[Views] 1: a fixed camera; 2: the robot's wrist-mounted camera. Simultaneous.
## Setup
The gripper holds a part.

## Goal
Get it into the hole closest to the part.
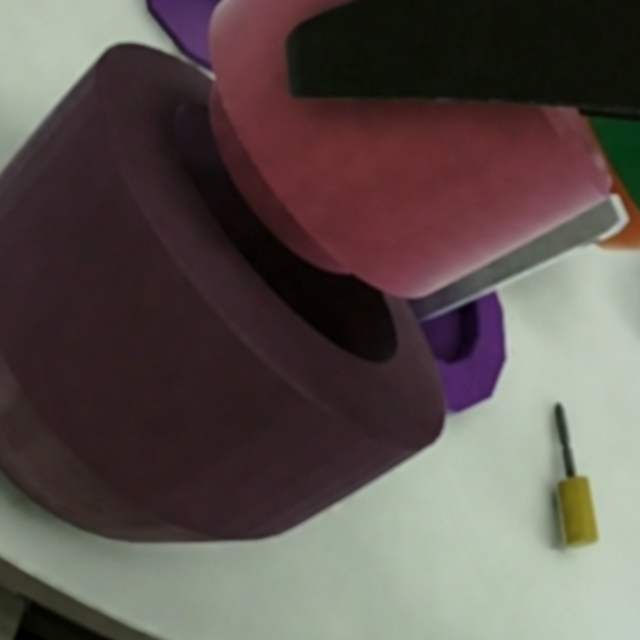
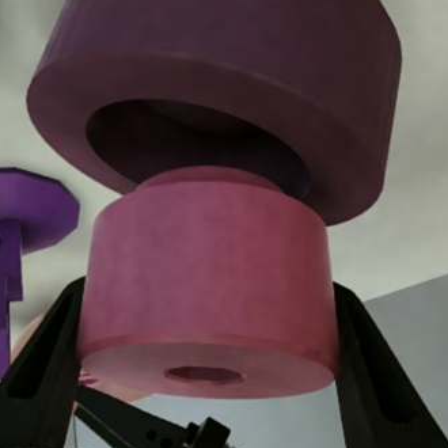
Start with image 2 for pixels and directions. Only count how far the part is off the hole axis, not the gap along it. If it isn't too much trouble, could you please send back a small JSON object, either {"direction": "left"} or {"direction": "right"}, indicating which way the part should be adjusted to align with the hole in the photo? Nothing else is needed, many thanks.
{"direction": "left"}
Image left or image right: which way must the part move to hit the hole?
Image left
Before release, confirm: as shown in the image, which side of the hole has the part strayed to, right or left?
Right
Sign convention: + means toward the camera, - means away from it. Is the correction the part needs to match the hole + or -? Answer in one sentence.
The correction is +.
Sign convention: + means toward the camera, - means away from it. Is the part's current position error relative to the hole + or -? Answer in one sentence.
The error is -.
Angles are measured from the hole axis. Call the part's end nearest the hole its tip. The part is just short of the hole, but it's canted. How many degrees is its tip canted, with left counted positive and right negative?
+11.7°
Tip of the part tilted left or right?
Left
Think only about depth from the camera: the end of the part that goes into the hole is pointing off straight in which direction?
Away from the camera
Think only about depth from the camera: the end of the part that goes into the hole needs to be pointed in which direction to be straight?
Toward the camera
